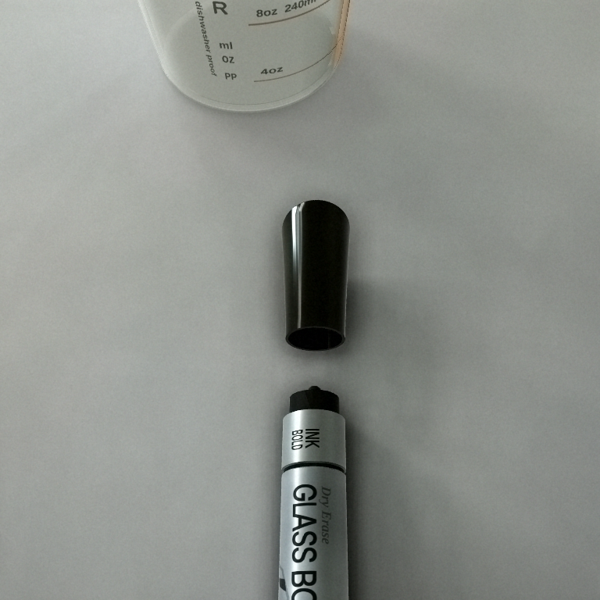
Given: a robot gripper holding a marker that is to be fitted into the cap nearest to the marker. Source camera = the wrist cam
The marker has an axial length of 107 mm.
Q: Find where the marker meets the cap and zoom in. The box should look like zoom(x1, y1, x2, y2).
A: zoom(160, 280, 470, 590)
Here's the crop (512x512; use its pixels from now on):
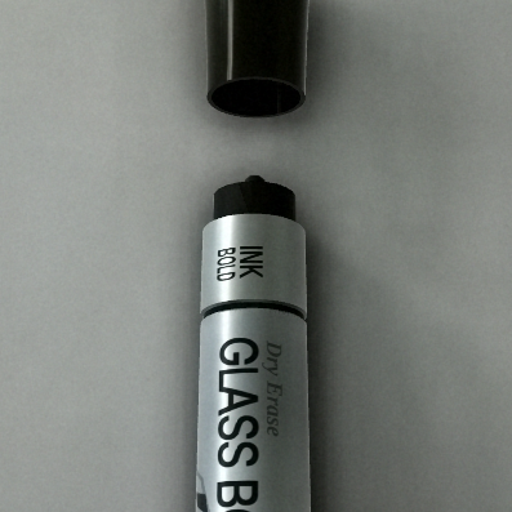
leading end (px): (254, 175)
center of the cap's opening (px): (256, 98)
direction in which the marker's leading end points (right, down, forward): [0.01, -0.86, 0.52]
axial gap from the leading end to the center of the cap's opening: 11.6 mm
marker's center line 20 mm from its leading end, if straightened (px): (253, 298)
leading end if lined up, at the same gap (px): (255, 165)
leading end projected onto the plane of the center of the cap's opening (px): (254, 109)

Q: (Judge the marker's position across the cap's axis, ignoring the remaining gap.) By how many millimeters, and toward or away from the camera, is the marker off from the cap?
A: 4.8 mm away from the camera.

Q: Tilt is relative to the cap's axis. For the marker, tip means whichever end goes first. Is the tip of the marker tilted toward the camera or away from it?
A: away

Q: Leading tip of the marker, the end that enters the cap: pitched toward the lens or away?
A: Away
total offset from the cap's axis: 4.8 mm
